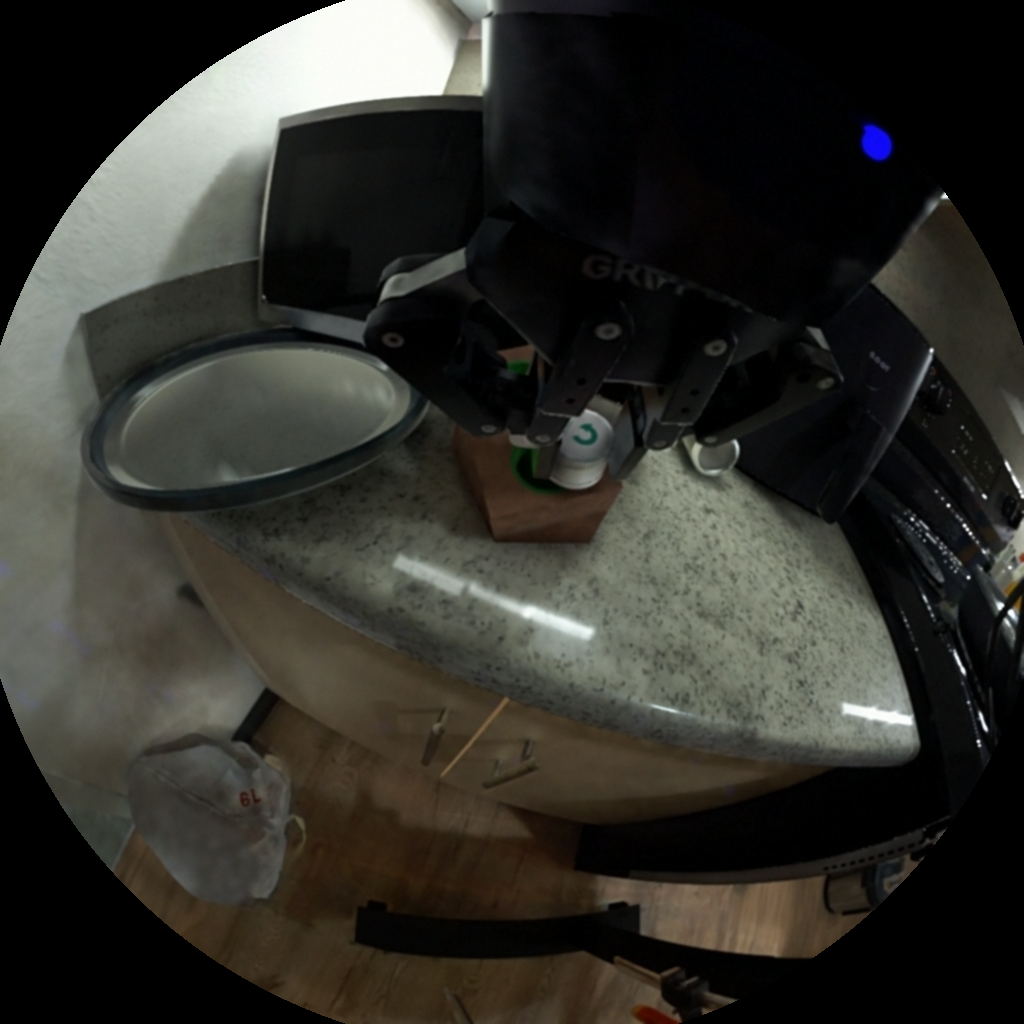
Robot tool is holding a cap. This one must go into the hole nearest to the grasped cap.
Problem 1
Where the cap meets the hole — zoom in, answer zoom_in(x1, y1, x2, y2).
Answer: zoom_in(480, 370, 650, 540)
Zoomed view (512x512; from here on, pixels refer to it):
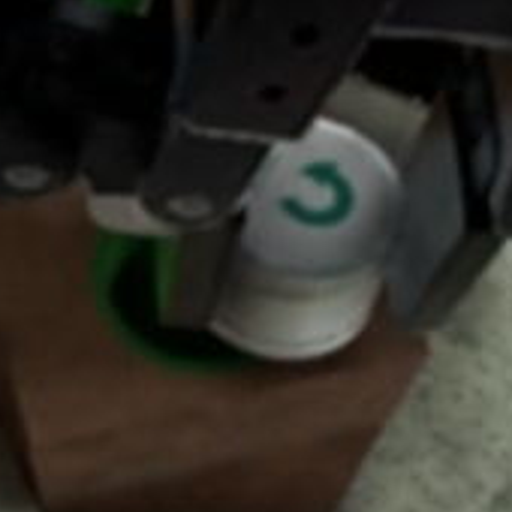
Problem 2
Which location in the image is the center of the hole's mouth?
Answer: [203, 272]
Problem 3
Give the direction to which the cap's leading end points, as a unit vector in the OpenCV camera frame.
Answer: [-0.02, 0.41, 0.91]
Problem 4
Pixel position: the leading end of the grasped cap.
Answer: [279, 275]
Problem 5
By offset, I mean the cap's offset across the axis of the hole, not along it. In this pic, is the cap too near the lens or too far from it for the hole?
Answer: Too near
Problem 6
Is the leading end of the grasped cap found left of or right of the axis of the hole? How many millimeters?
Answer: right, 12.2 mm
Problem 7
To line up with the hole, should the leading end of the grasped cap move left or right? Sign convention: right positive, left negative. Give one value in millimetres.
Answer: -12.2
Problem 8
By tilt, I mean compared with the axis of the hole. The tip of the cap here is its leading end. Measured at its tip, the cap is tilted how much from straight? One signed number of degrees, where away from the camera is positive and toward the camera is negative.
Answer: -6°
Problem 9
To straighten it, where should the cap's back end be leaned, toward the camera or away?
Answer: It should be leaned toward the camera.
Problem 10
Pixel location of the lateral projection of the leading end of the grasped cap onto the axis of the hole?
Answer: [206, 252]
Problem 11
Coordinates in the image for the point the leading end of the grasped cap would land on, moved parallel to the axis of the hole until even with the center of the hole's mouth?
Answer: [274, 295]
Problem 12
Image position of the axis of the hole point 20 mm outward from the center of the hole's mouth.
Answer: [210, 213]
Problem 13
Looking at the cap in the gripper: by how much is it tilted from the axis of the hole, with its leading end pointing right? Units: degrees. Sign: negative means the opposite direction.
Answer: -1
